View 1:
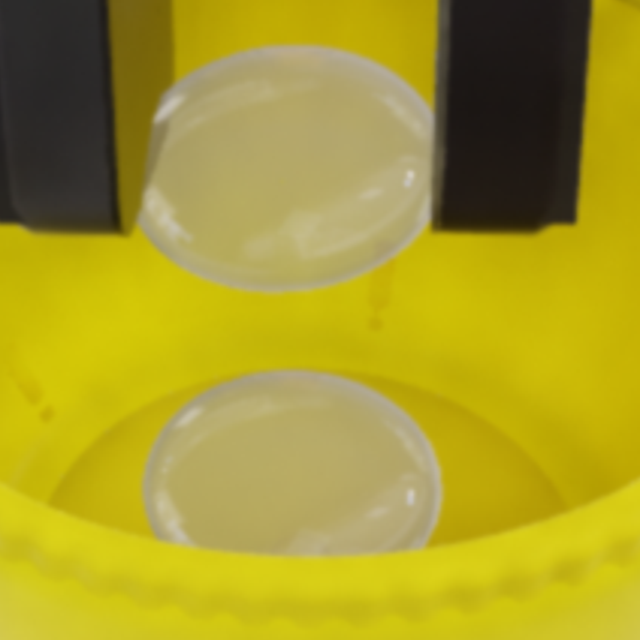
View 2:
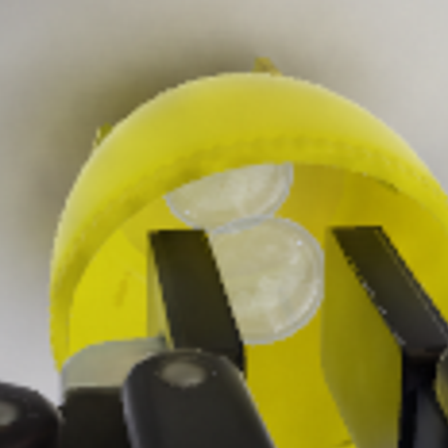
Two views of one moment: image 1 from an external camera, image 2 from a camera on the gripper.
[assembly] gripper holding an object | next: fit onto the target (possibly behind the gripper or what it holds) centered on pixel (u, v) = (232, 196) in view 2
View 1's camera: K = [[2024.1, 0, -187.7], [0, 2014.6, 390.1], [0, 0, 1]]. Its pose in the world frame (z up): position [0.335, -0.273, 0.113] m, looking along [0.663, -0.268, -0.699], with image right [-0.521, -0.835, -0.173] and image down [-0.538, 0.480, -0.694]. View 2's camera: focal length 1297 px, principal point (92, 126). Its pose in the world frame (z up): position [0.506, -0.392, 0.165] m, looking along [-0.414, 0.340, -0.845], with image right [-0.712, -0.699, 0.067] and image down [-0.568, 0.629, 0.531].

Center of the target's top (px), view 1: (289, 435)
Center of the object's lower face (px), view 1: (282, 198)
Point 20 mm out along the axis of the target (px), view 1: (286, 210)
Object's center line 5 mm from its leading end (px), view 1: (281, 133)
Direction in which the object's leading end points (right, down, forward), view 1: [0.17, 0.71, 0.68]
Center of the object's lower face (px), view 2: (252, 269)
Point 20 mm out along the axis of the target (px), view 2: (255, 280)
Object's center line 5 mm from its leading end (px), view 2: (259, 292)
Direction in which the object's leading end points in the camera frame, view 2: [-0.06, -0.51, 0.86]
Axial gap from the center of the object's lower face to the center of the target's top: 19.5 mm
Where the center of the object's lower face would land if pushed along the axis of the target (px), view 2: (230, 187)
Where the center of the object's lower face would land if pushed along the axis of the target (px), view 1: (285, 417)

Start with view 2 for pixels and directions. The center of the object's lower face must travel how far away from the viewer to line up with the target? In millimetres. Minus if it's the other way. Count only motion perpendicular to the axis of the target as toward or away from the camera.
1.6

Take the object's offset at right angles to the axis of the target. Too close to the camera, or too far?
Too close.
